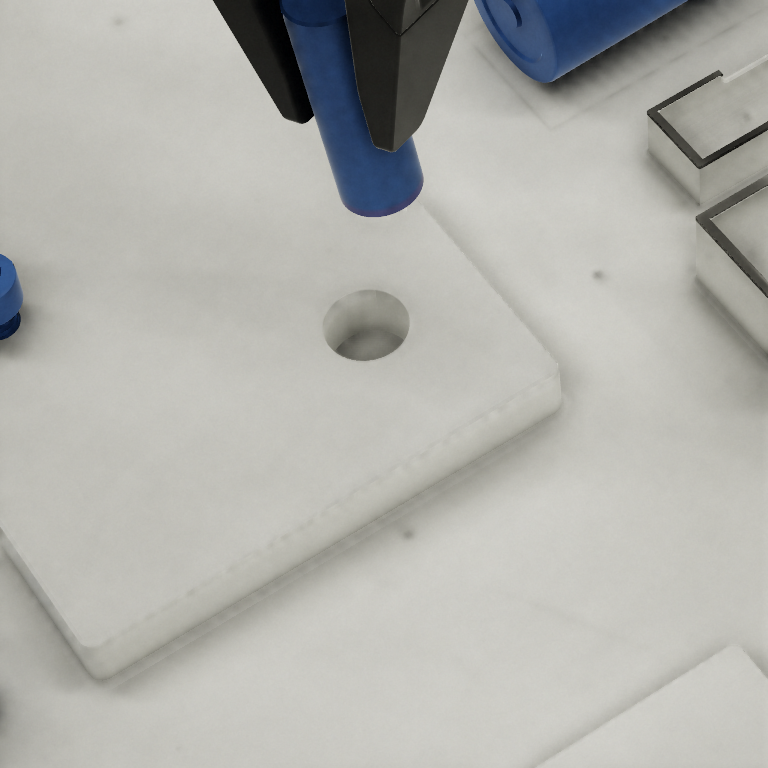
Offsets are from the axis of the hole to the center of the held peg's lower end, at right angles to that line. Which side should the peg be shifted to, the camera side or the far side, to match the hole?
The camera side, 6.5 mm.
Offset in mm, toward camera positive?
-6.5 mm
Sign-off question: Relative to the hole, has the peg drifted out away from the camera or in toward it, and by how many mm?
Out away from the camera, 6.5 mm
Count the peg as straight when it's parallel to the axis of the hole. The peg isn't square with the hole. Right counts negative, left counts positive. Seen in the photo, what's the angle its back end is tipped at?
6°
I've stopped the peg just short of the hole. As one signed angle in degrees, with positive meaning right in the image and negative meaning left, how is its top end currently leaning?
-6°
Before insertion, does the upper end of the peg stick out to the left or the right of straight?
left
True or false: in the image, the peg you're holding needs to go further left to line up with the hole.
True
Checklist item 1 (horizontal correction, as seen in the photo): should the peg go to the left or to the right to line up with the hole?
Left
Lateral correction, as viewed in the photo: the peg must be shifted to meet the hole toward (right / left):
Left
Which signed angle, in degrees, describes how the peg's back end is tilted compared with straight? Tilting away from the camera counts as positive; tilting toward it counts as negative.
+6°
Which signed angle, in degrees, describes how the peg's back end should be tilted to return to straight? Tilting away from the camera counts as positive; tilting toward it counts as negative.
-6°
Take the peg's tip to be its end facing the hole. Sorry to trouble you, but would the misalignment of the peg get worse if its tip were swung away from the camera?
No
